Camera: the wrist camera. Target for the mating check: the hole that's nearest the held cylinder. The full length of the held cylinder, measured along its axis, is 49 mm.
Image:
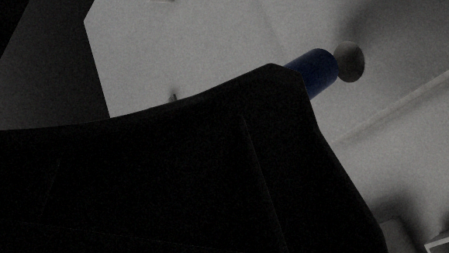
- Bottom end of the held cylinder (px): (321, 67)
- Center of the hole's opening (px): (348, 61)
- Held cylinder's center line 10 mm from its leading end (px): (308, 75)
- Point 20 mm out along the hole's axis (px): (314, 65)
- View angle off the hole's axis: 39°
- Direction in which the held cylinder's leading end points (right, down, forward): [0.51, -0.28, 0.81]
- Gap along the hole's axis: 14.0 mm
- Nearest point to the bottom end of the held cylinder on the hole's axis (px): (325, 64)
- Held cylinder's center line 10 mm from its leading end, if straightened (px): (302, 69)
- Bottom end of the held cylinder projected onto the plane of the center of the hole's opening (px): (344, 64)
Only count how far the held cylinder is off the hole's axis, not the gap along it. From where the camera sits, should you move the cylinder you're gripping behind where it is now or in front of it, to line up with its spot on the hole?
In front
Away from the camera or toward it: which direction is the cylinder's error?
Away from the camera.
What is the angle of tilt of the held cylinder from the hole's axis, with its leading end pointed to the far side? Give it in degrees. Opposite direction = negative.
11
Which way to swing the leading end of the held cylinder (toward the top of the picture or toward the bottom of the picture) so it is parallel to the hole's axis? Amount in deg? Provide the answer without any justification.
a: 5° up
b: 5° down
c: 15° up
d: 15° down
d
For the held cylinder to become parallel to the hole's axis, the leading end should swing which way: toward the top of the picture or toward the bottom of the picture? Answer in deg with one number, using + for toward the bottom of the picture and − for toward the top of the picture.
15
